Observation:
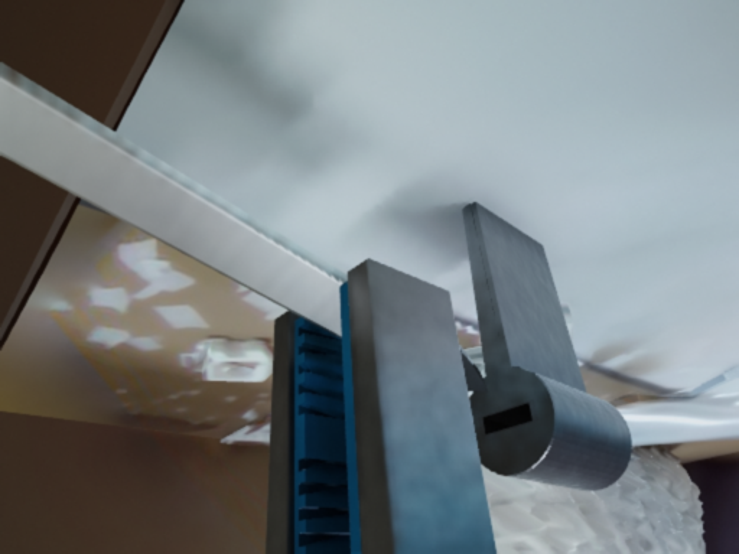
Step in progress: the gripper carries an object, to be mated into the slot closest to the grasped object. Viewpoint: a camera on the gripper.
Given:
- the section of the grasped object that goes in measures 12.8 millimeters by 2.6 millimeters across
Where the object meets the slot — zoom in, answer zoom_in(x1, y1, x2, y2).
zoom_in(460, 320, 630, 490)
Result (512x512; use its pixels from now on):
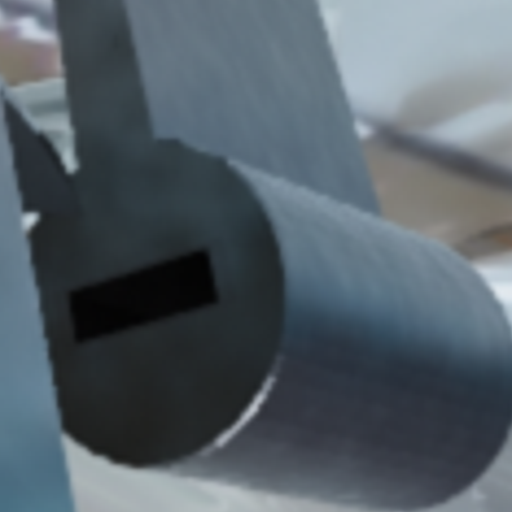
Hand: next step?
Tilt the object's rear end 8.6 degrees toward the bottom of the picture and 6.9 degrees to the near side, pivoting on its leading end. Twist it 17.3 degrees clockwise, as seen from its rear end. Shift the object 5 mm toward the bottom of the picture and 6 mm to the far side. Then push it straight in.
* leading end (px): [85, 217]
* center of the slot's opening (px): [140, 297]
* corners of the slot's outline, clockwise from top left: [67, 292], [207, 248], [218, 302], [75, 344]
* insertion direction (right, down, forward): [0.73, 0.32, 0.60]
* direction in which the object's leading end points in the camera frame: [0.75, 0.47, 0.47]
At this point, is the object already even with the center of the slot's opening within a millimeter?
no
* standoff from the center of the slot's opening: 18 mm
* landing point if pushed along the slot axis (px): [212, 258]
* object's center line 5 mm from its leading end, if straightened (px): [46, 204]
